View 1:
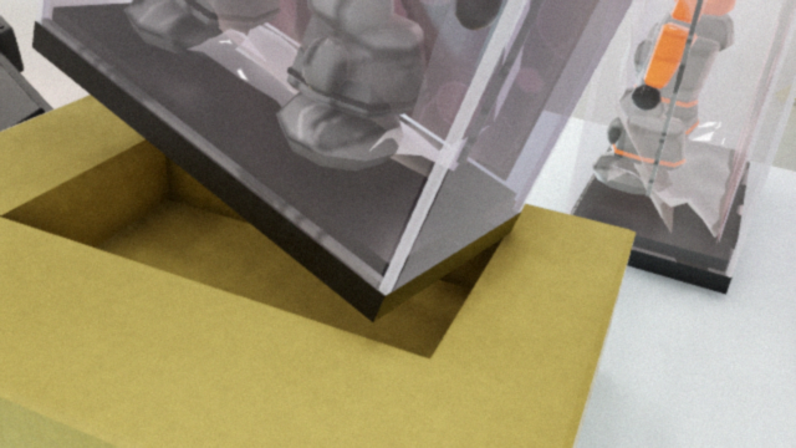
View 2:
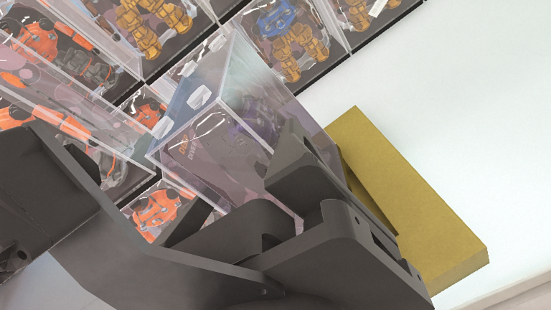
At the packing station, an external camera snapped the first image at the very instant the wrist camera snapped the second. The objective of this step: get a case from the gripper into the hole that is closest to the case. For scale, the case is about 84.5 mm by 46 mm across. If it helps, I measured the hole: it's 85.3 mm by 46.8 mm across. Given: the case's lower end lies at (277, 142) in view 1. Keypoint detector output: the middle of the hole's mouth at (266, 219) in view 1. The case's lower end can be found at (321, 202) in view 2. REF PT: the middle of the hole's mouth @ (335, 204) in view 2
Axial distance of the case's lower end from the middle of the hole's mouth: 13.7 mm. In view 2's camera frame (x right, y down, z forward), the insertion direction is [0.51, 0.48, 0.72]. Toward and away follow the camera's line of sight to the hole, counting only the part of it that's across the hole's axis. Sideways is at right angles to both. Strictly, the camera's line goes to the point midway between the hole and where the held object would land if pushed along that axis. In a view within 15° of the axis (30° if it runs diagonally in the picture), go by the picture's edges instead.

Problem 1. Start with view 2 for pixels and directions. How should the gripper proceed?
Tilt the case's tail end 16° toward the viewer, pivoting on its leading end. Roll it 13° anticlockwise, as seen from its tail end. Shift the case 5.8 mm toward the top of the picture. Then push it straight in.

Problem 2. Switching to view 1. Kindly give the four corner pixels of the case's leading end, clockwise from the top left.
(31, 47), (217, 29), (510, 233), (373, 322)

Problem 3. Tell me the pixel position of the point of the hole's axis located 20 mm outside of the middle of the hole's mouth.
(265, 122)

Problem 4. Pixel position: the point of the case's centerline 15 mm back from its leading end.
(299, 72)

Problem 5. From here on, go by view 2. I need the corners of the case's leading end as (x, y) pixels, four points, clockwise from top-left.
(291, 176), (340, 147), (365, 239), (299, 269)

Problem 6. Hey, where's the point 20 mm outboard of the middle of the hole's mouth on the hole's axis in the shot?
(324, 192)

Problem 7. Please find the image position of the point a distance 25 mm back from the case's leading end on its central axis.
(300, 181)

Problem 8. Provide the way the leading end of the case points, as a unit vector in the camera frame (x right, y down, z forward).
[0.63, 0.60, 0.49]

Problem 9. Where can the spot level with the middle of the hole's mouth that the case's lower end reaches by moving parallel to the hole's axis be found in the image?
(329, 209)

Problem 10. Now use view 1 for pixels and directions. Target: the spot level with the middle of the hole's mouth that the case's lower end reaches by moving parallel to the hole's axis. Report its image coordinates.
(277, 205)

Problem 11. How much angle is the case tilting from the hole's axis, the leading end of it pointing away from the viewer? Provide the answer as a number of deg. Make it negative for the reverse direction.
6
